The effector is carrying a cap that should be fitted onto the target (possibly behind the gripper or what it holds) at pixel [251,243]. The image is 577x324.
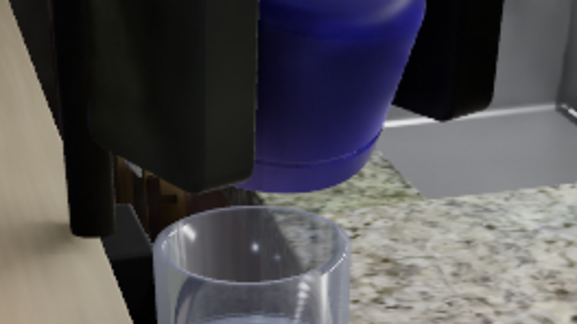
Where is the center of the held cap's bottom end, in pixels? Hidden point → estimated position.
(251, 109)

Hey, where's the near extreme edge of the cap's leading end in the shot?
(241, 190)

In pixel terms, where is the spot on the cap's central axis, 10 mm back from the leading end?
(272, 37)

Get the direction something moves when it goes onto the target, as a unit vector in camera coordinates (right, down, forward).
[0.03, 0.85, 0.52]

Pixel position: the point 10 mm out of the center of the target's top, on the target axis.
(250, 169)

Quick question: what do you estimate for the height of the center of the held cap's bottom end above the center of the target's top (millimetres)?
17 mm

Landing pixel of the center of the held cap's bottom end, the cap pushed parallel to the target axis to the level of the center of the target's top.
(252, 242)

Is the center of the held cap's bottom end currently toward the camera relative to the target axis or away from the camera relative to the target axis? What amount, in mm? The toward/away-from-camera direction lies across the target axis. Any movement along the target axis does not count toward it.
0 mm

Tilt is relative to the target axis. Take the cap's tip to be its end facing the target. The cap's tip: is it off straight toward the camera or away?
Away, by 18°.

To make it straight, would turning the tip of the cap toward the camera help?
Yes

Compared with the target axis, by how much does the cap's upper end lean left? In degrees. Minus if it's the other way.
-14

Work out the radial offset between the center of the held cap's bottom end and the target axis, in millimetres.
0 mm
